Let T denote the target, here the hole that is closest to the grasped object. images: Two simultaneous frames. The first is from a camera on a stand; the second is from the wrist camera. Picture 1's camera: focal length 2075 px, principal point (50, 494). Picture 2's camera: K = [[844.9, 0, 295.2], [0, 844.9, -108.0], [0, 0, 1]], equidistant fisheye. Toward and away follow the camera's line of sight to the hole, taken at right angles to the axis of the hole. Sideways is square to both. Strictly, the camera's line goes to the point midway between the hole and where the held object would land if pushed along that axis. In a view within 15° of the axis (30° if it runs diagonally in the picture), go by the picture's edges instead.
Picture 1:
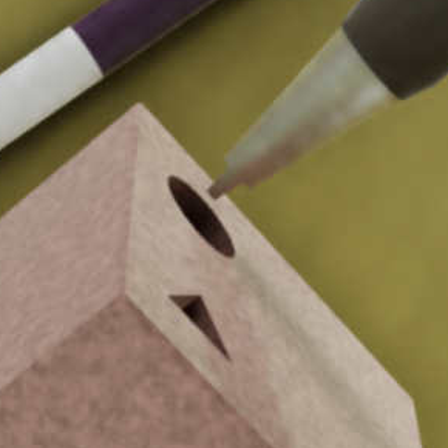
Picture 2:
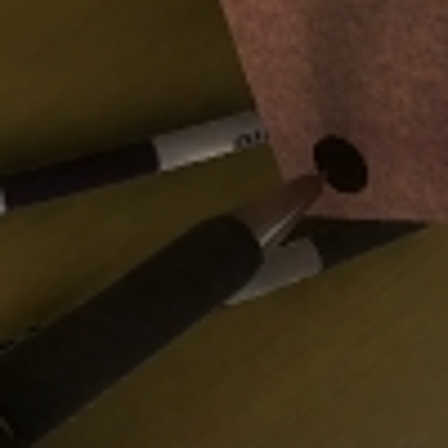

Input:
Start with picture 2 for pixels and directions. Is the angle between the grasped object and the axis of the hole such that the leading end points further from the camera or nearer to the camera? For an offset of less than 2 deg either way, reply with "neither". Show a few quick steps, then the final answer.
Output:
If it were straight, the grasped object would be seen about 49° from end-on
It's seen about 50° from end-on
Its tail end leans 50 - 49 = 1° further from the camera, so its leading end points nearer to the camera
Answer: neither
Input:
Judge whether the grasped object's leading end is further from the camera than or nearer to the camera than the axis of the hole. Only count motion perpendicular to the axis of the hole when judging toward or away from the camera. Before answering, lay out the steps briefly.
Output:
Picture 2: leading end at (325, 173), hole at (340, 165)
Picture 1: leading end at (211, 194), hole at (201, 216)
Let g be the gap along the axis, d the offset away from picture 2's camera, and s the offset downward in picture 2
s ≈ -0.4 mm
In picture 2 it looks 2.4 mm out along the axis: 0.74 g + 0.67 d = 2.4
In picture 1 it looks -1.0 mm across the axis (down is positive): -0.72 d - 0.7 s = -1.0
Solving: g = 1.6 mm, d = 1.8 mm
Answer: further
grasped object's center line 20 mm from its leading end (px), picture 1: (384, 50)
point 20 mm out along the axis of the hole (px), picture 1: (377, 75)
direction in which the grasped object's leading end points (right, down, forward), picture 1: [-0.73, 0.58, 0.37]
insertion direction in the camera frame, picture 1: [-0.74, 0.56, 0.38]
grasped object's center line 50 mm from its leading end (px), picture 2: (41, 385)
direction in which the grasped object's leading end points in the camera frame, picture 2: [0.62, -0.25, 0.75]
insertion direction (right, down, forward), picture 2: [0.61, -0.24, 0.75]
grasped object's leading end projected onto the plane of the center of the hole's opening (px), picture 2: (331, 168)
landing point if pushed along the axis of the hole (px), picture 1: (198, 205)
